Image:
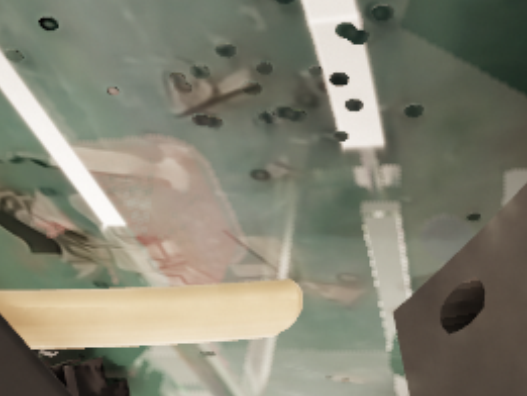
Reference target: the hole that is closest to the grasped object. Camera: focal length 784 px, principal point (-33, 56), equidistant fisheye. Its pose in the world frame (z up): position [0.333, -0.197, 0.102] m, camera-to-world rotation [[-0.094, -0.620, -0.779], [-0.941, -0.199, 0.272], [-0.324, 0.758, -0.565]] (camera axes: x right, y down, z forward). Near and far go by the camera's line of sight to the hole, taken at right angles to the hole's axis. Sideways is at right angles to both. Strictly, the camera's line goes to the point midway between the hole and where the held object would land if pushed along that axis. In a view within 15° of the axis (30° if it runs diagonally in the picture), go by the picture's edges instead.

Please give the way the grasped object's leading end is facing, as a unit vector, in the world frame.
[-0.04, -0.95, -0.30]
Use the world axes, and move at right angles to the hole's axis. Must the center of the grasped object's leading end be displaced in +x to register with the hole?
No
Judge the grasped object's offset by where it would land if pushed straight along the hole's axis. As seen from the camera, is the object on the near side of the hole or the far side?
near
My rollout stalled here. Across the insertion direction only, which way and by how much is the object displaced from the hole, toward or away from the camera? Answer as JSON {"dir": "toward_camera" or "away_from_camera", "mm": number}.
{"dir": "toward_camera", "mm": 2.5}
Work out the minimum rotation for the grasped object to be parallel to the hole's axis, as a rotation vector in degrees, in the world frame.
[1, 0, 0]
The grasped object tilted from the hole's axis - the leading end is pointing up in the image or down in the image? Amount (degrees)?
Down, 1°
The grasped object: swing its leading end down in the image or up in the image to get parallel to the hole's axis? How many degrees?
Up, 1°
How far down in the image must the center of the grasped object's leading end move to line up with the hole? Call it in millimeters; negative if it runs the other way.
3.4
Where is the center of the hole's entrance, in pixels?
(461, 306)
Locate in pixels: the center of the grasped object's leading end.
(290, 308)
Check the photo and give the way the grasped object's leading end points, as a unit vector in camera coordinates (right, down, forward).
[1.00, -0.02, -0.06]
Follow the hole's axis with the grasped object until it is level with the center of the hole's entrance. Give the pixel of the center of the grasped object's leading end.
(467, 284)
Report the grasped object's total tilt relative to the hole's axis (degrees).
1°
